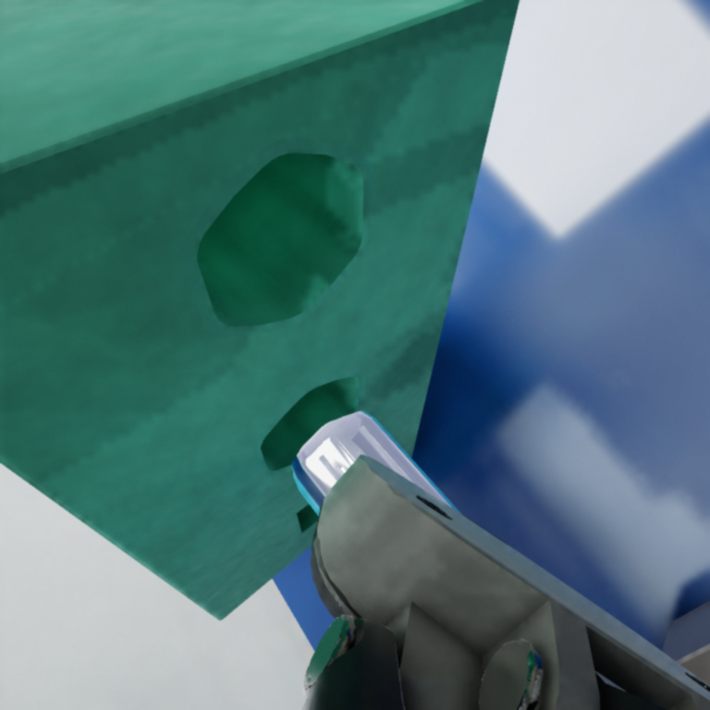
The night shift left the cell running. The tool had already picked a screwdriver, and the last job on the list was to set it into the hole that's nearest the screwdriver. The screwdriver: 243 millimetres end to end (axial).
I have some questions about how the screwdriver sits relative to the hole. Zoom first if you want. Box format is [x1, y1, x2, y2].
[200, 330, 370, 500]
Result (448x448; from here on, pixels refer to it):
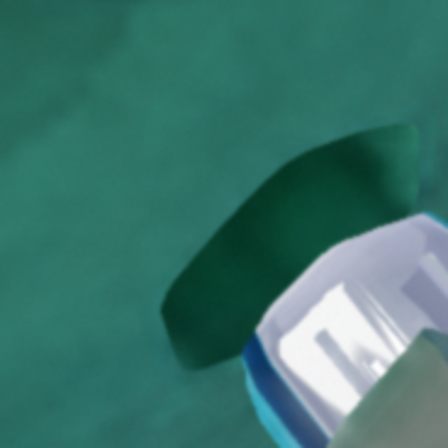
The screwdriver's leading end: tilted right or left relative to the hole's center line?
Right
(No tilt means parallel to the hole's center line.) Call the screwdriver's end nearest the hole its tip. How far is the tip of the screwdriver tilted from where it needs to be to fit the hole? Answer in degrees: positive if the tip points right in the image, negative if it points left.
+2°
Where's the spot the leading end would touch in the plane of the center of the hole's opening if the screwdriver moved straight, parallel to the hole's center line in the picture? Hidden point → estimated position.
[296, 249]
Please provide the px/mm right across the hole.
11.6
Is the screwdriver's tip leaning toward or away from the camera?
It's leaning toward the camera.
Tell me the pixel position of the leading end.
[327, 284]
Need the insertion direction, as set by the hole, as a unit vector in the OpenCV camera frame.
[-0.64, -0.62, 0.45]
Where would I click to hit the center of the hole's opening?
[300, 248]
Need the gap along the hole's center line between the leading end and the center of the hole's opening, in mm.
4
